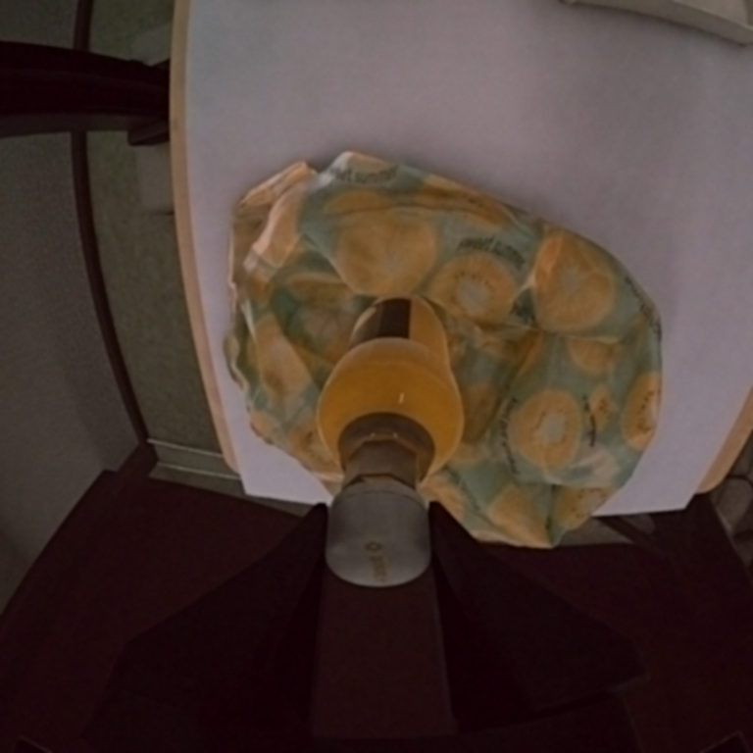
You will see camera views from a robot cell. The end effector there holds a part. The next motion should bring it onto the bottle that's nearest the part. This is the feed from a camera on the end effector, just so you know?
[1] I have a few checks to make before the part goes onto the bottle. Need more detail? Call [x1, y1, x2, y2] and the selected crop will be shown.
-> [310, 430, 460, 580]
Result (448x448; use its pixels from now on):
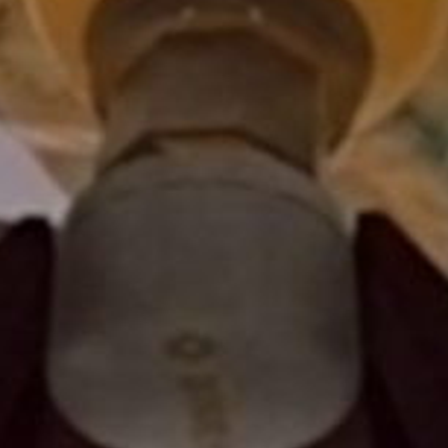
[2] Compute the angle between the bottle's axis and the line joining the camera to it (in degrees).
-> 49°
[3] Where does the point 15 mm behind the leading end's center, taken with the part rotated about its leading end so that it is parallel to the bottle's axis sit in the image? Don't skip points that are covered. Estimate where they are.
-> (189, 362)
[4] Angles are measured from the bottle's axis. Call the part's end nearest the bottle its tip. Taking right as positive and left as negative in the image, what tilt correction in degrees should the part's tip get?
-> 5°
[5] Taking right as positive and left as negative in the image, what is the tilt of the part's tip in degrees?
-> -5°
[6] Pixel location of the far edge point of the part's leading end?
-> (194, 327)
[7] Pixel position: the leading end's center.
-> (205, 246)
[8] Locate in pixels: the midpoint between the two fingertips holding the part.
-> (203, 259)
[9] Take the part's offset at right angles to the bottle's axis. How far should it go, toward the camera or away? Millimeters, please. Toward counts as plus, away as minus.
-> +1.7 mm
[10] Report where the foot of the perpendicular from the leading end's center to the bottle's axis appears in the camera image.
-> (205, 237)
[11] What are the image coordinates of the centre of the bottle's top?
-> (209, 206)
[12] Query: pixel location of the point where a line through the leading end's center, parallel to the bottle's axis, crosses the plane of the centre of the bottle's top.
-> (209, 216)
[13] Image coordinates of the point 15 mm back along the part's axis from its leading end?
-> (204, 364)
